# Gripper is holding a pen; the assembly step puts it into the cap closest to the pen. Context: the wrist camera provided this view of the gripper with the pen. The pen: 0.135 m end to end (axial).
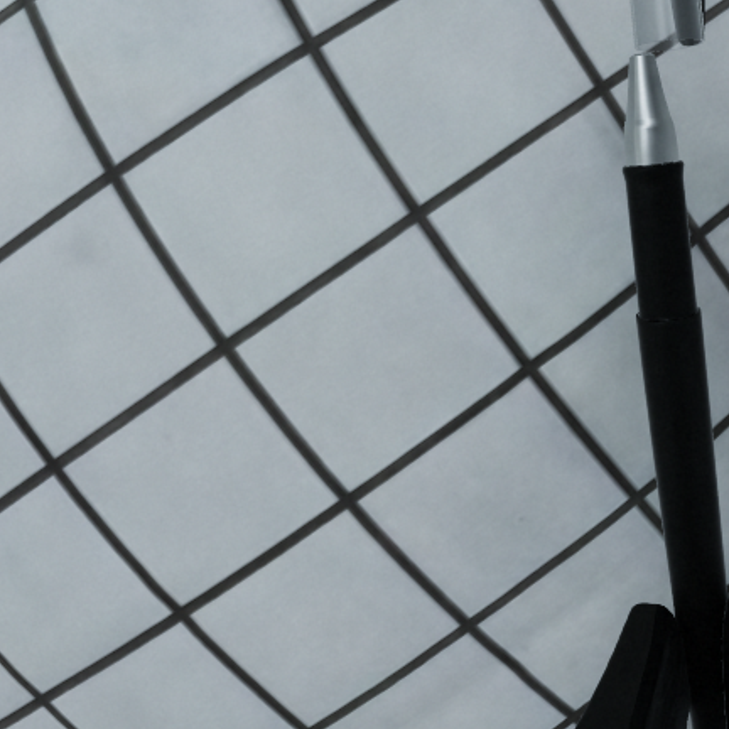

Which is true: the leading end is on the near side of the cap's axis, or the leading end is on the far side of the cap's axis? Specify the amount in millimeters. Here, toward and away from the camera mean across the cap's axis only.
Far side, 2.3 mm
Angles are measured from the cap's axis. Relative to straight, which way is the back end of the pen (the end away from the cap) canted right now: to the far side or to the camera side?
Far side
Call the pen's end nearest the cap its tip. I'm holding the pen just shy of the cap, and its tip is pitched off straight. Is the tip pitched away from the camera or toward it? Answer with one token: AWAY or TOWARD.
TOWARD
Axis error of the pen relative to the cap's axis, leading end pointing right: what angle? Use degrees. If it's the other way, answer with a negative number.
0
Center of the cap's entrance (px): [670, 45]
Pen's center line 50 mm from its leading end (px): [677, 398]
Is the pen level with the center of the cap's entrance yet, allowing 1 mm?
Yes
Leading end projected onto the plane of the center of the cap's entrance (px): [641, 50]
